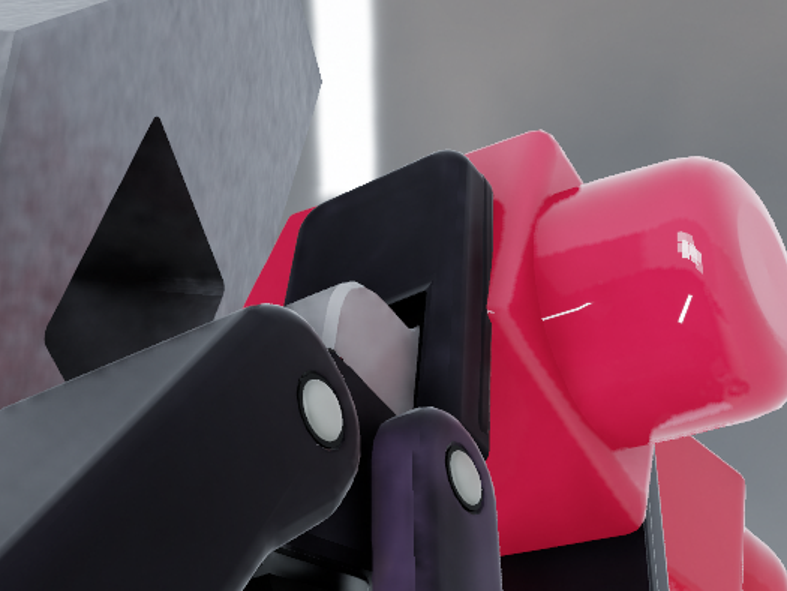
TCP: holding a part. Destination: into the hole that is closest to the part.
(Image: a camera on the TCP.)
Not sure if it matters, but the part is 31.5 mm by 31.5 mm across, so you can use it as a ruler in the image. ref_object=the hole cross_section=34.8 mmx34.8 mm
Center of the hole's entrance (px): (147, 309)
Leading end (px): (319, 389)
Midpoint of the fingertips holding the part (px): (481, 288)
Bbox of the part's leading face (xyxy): [196, 210, 418, 586]
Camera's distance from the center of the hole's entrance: 16.8 cm
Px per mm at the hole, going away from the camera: 3.6
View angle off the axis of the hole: 64°
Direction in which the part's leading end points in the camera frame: [-0.81, 0.35, 0.48]
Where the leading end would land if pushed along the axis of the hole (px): (153, 372)
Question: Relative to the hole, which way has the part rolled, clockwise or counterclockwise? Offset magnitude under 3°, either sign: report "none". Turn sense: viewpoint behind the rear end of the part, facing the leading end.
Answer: Clockwise
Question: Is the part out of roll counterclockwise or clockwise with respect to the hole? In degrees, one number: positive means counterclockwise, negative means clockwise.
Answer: -10
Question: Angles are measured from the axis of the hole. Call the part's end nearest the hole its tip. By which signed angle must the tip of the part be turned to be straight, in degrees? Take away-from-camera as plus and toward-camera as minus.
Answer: -19°
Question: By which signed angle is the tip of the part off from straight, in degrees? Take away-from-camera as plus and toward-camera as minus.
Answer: +19°
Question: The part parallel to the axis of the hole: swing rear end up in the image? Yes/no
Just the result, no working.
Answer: No
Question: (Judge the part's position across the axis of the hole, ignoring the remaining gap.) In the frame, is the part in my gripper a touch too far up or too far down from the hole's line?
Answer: down
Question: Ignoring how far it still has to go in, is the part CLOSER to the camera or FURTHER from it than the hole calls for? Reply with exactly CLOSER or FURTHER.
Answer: FURTHER
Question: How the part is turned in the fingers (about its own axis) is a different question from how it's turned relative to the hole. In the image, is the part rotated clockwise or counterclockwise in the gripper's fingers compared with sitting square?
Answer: clockwise
